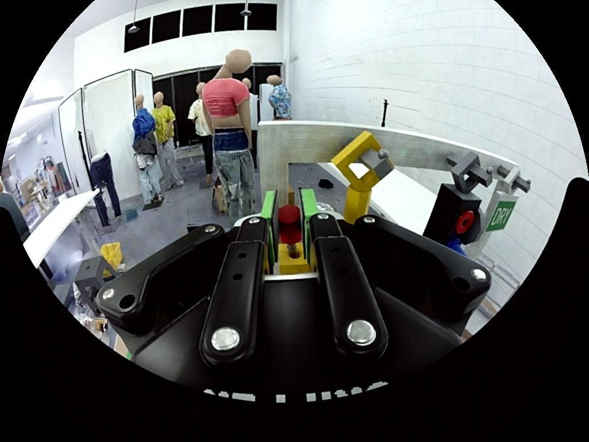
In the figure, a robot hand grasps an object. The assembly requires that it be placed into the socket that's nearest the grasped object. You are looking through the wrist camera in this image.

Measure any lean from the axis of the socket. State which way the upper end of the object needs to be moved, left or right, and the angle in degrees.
Right, 3 degrees
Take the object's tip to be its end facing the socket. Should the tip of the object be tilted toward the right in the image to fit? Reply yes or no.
no
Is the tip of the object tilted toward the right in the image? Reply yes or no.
yes
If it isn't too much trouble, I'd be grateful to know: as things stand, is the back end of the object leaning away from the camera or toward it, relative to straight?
Toward
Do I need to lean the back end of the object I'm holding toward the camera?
No.
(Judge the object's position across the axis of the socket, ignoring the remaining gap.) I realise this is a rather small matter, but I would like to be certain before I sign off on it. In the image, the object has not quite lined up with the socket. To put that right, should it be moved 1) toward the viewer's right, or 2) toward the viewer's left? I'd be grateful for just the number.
1
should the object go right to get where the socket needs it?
yes
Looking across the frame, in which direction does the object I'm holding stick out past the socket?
To the left.
